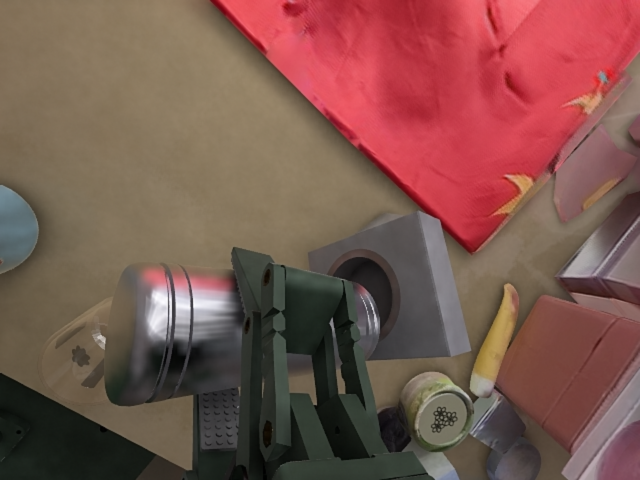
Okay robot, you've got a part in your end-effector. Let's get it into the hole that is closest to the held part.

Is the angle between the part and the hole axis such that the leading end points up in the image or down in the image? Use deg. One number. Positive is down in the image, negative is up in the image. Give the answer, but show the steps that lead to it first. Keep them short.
Leading end at [348, 322]
50 mm back along its center line: [297, 324]
If it were straight, that would be at [300, 325]
The difference has a component of 1.3 px up in the image
At about 1.57 px/mm, that's 1.3 / 1.57 = 0.8 mm
Its tail end leans asin(0.8 / 50) = 1° that way, so its leading end points down in the image
So: +1
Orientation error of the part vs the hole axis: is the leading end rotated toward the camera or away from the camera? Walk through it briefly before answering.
Leading end at [348, 322]
50 mm back along its center line: [297, 324]
If it were straight, that would be at [300, 325]
The difference has a component of 3.5 px away from the camera
At about 1.03 px/mm, that's 3.5 / 1.03 = 3.4 mm
Its tail end leans asin(3.4 / 50) = 4° that way, so its leading end points toward the camera
So: Toward
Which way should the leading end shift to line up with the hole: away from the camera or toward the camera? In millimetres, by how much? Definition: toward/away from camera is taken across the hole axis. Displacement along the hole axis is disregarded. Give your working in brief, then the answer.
Leading end at [348, 322], hole at [357, 296]
Gap along the axis ≈ 19.2 mm
Pushed straight in, it lands at [363, 321]
Its miss has a component of 5.0 px toward the camera
Scale that way ≈ 0.98 px/mm
Offset = 5.0 / 0.98 = 5.1 mm
So: Away, 5.1 mm
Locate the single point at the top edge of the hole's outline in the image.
[355, 257]
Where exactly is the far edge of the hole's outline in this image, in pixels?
[327, 298]
